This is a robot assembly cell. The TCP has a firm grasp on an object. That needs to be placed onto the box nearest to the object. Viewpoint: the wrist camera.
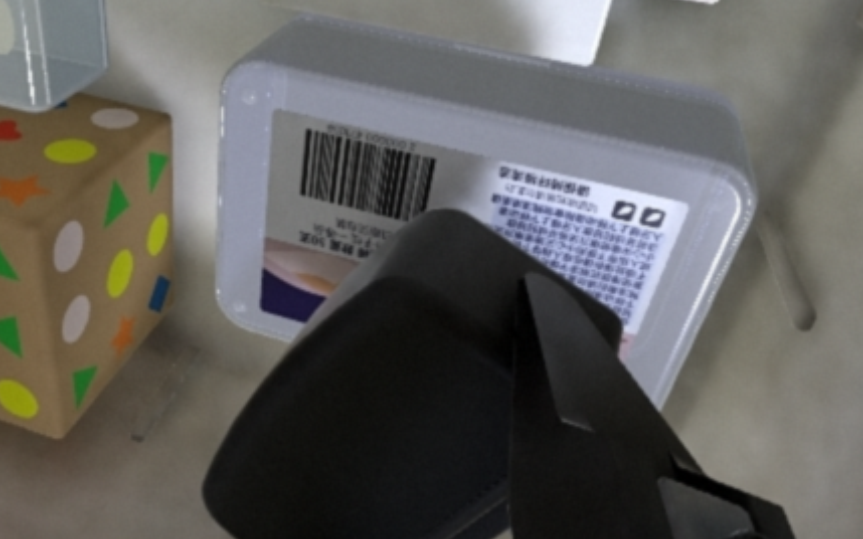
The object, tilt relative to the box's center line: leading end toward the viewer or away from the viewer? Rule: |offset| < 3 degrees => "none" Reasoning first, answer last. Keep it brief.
If it were straight, the object would be seen about 41° from end-on
It's seen about 40° from end-on
Its tail end leans 41 - 40 = 1° toward the viewer, so its leading end points away from the viewer
Final answer: none

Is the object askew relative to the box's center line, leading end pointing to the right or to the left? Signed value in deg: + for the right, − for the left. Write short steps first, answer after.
Leading end at (404, 369)
20 mm back along its center line: (358, 455)
If it were straight, that would be at (369, 461)
The difference has a component of 12.0 px to the left
At about 7.6 px/mm, that's 12.0 / 7.6 = 1.6 mm
Its tail end leans asin(1.6 / 20) = 5° that way, so its leading end points to the right
Final answer: 5

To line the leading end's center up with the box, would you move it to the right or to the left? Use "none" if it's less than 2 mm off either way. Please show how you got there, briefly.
Leading end at (404, 369), box at (442, 262)
Gap along the axis ≈ 31.5 mm
Pushed straight on, it lands at (446, 262)
Its miss has a component of 3.3 px to the right
Scale that way ≈ 5.57 px/mm
Offset = 3.3 / 5.57 = 0.6 mm
Final answer: none

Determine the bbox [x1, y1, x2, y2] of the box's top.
[211, 52, 775, 450]

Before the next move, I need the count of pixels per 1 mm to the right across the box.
5.6

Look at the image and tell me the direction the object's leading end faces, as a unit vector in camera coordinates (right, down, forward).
[0.39, -0.50, 0.77]
